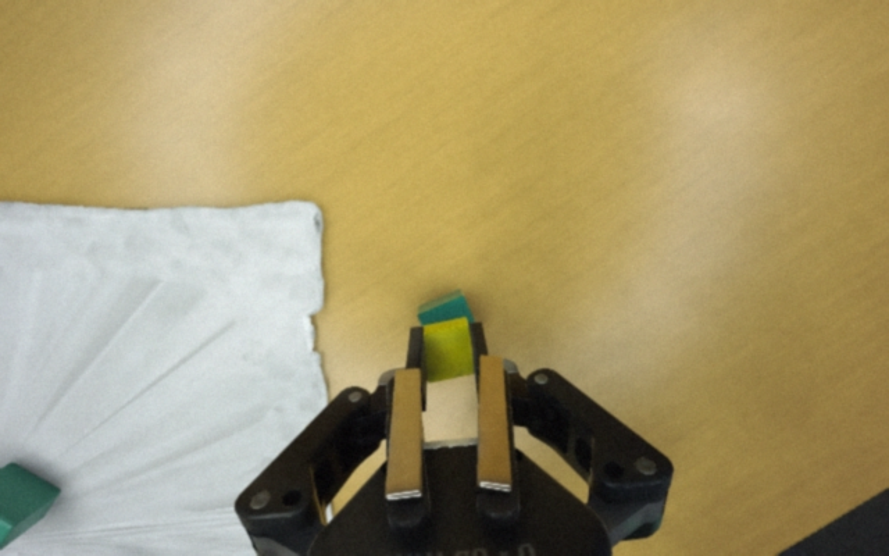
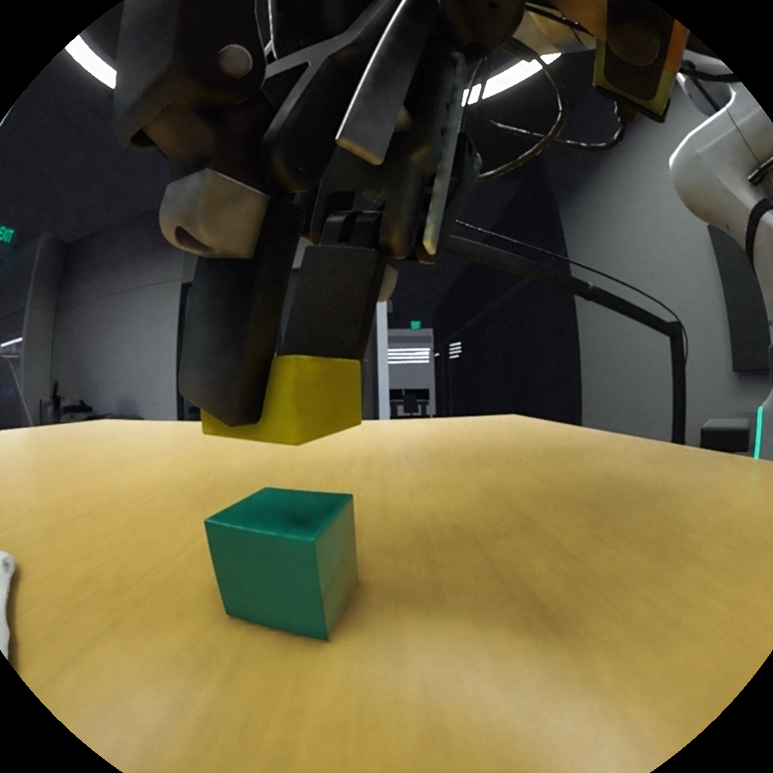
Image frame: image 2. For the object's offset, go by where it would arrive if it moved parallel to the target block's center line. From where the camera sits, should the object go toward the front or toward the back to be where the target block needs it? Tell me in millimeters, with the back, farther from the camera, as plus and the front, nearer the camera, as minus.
+5.0 mm
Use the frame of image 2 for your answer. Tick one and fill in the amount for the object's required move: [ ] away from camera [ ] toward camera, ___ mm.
Away from camera, 5.0 mm
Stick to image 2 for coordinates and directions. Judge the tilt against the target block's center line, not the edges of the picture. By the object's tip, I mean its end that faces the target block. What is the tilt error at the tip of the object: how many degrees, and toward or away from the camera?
2.2° away from the camera
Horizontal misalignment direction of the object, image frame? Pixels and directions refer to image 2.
right
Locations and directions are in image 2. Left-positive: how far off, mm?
-1.5 mm
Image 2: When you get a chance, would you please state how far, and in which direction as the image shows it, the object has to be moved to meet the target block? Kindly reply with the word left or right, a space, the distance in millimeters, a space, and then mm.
left 1.5 mm
